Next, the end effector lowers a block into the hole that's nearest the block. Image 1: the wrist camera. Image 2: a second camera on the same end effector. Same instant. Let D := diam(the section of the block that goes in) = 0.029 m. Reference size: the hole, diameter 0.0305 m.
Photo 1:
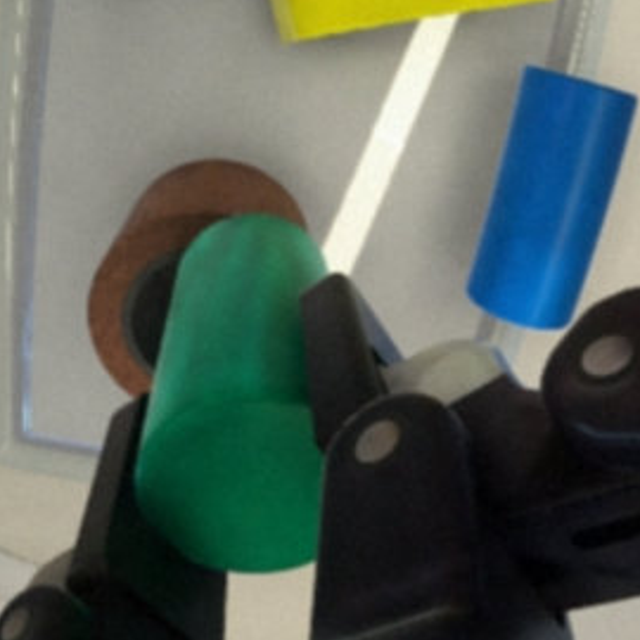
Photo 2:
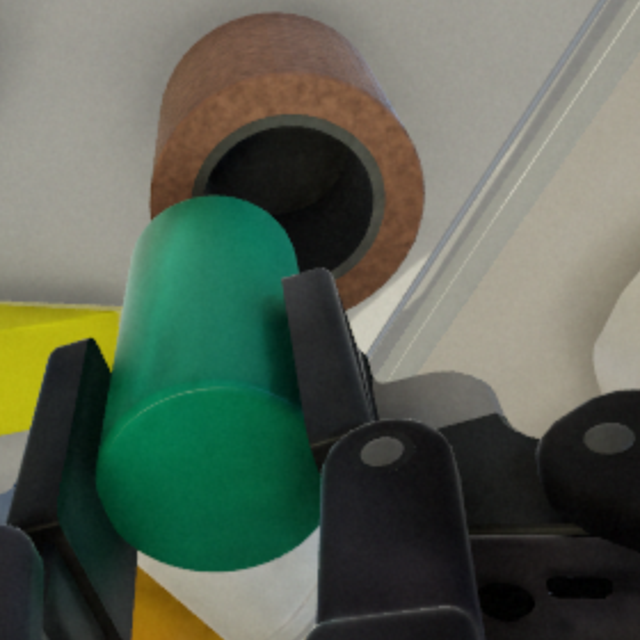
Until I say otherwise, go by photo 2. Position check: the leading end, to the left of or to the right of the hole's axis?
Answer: Left
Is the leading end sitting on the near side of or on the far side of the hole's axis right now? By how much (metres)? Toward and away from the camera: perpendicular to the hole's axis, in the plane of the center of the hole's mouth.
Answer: Far side, 0.0069 m
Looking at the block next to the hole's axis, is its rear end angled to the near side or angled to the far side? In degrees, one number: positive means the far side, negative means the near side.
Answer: -1.2
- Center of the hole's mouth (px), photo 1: [203, 324]
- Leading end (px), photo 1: [253, 283]
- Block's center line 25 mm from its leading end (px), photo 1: [253, 347]
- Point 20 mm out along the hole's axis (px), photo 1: [195, 373]
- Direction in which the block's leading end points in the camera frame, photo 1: [-0.01, -0.37, 0.93]
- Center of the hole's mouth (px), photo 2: [287, 208]
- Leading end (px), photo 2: [213, 268]
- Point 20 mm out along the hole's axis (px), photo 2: [297, 259]
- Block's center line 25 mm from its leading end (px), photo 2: [214, 342]
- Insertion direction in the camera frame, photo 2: [-0.03, -0.48, 0.88]
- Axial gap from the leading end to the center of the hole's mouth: 0.0067 m
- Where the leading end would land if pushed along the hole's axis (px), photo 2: [213, 251]
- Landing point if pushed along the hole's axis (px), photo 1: [253, 270]
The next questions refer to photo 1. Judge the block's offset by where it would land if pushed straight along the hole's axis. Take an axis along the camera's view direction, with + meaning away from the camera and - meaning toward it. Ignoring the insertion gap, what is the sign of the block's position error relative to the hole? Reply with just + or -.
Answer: -
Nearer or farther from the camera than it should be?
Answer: nearer
